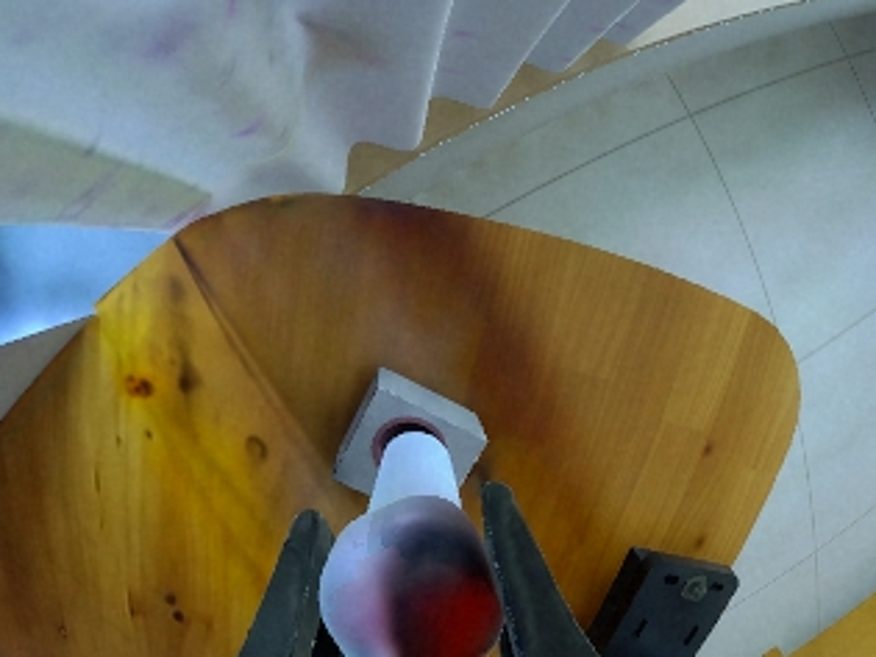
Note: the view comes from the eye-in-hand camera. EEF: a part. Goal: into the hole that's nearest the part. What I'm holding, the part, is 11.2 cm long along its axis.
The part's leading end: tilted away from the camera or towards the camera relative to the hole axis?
away
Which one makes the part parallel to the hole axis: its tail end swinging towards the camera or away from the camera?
away
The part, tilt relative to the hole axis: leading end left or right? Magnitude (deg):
1 degree right
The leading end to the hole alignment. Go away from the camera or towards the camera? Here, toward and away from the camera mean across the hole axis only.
away
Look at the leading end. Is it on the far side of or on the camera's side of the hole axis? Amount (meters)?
0.0050 m to the camera's side
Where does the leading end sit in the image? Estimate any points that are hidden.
(416, 464)
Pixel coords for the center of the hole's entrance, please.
(409, 451)
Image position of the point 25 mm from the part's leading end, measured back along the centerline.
(417, 483)
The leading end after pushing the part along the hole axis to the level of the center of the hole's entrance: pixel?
(414, 439)
